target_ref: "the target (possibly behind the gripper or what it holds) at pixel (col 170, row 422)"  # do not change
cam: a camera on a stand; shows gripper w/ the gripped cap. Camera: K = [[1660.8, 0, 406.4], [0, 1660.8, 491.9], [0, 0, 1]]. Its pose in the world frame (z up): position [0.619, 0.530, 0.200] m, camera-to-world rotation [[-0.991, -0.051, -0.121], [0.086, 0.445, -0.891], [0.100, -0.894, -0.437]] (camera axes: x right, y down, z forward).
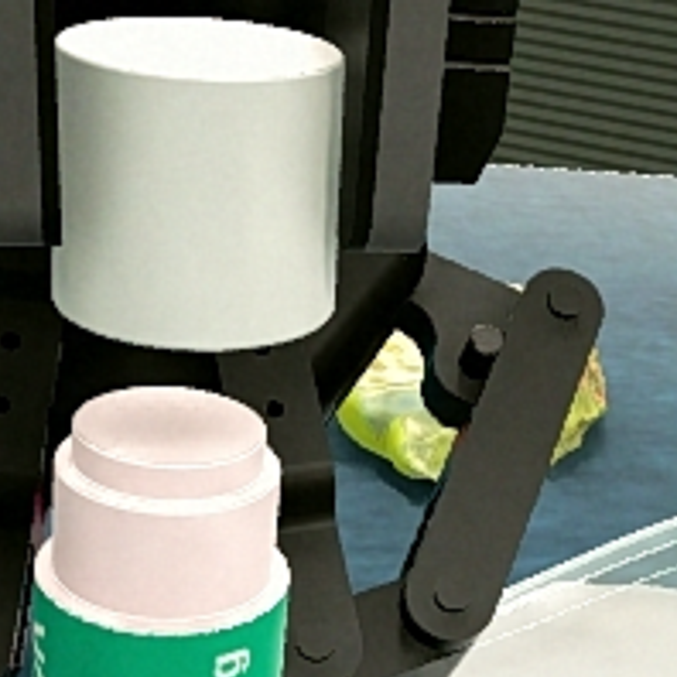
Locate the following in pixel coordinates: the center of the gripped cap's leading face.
(194, 300)
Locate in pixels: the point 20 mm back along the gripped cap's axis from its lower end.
(199, 88)
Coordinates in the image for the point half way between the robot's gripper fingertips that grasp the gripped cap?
(200, 146)
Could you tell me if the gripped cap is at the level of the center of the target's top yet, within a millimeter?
No
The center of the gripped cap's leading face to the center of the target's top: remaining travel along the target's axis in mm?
13.2 mm
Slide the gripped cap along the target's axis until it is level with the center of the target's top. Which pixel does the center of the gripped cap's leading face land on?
(188, 427)
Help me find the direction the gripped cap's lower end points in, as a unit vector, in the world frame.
[-0.02, 0.00, -1.00]
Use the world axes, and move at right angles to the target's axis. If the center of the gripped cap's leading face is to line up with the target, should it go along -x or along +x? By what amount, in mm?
+x, 1.8 mm
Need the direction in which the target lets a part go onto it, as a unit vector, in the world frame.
[0.00, 0.00, -1.00]
